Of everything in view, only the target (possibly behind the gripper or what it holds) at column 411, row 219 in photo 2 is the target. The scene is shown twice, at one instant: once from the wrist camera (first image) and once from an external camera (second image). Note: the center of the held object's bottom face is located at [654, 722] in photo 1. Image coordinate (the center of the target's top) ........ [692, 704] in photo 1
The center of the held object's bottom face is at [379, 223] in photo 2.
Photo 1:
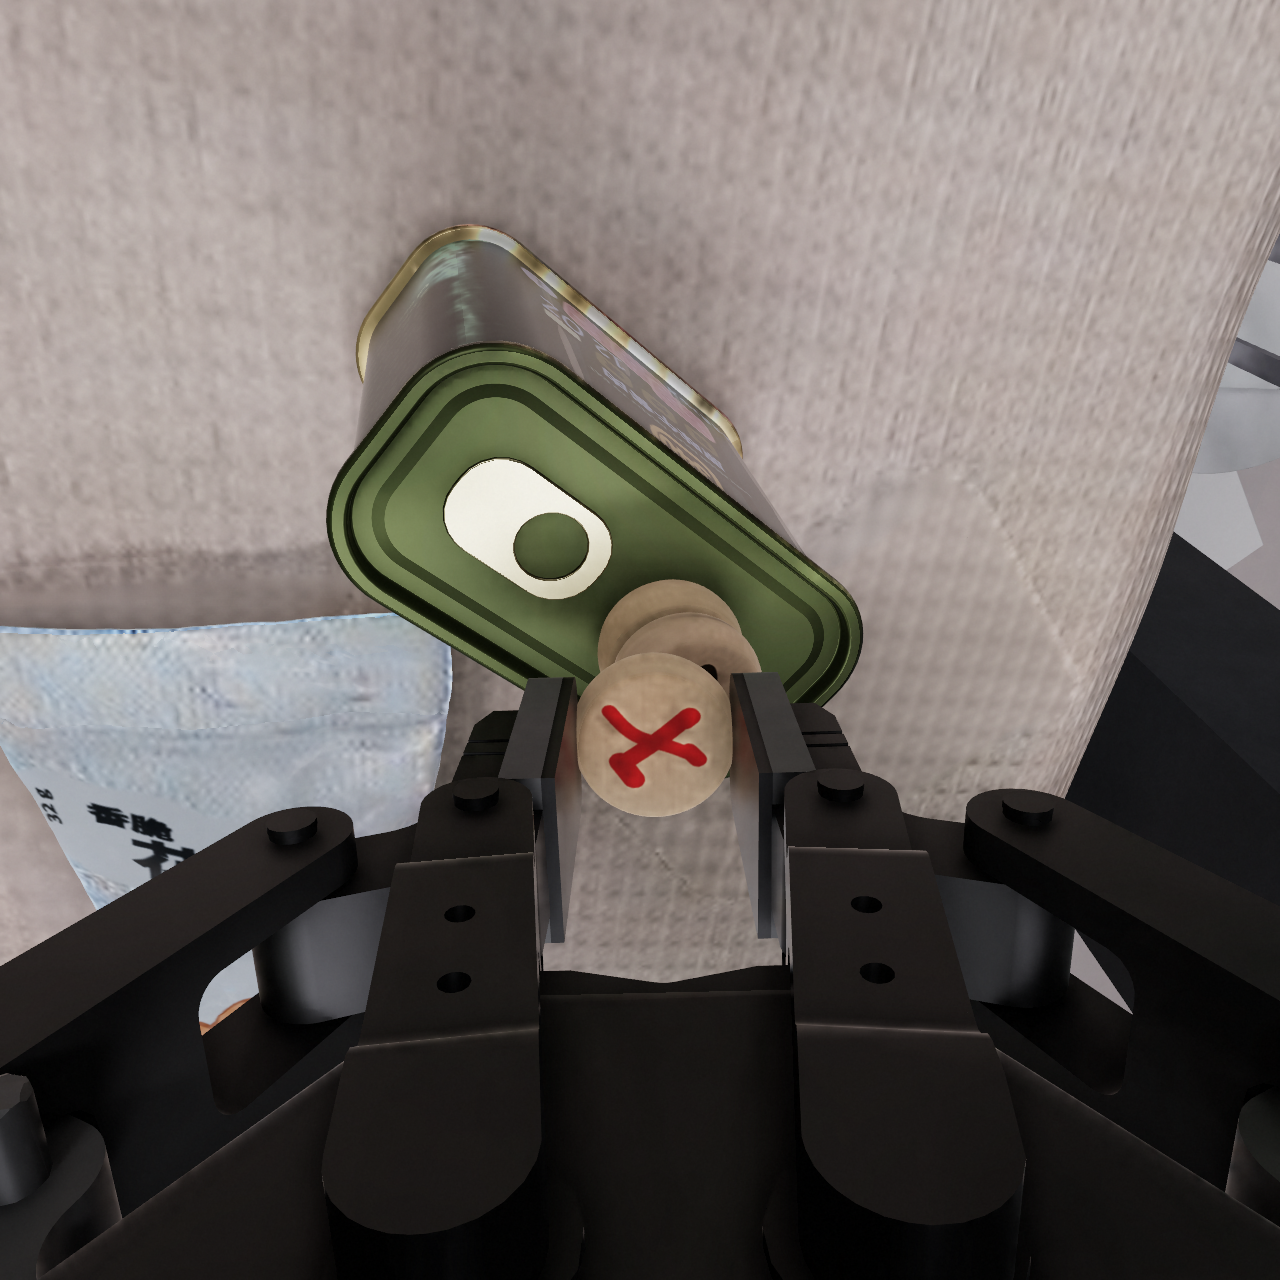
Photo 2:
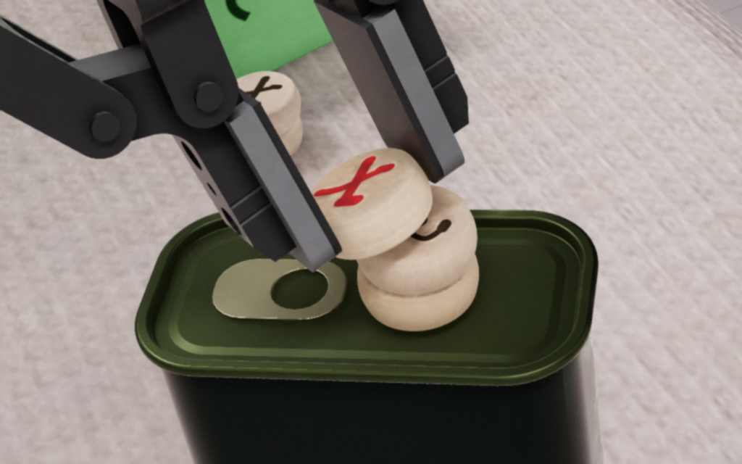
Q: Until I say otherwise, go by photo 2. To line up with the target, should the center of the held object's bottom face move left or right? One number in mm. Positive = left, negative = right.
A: -6.2

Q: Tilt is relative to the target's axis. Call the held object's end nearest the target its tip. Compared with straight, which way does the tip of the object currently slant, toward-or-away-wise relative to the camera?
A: Toward the camera

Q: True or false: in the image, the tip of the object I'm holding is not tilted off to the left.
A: True

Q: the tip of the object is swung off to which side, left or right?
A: right

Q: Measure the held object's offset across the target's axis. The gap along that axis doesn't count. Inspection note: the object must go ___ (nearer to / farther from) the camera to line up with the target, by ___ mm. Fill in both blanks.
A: Farther from, 2.9 mm

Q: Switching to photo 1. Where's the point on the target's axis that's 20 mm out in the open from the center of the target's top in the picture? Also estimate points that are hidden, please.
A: [722, 784]

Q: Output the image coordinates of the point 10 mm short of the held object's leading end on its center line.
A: [654, 747]

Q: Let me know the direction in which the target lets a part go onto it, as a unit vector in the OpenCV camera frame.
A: [-0.17, -0.52, 0.84]

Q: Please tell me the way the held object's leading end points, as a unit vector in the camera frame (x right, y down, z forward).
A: [0.00, -0.29, 0.96]

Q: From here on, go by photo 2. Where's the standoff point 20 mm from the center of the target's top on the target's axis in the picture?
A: [396, 142]

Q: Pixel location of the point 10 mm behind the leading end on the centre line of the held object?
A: [358, 183]

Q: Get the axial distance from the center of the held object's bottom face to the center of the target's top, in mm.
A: 3.4

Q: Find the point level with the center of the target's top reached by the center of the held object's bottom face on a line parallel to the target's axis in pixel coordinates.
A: [382, 235]

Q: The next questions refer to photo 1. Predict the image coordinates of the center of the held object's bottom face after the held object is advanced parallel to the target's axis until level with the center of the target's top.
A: [650, 709]
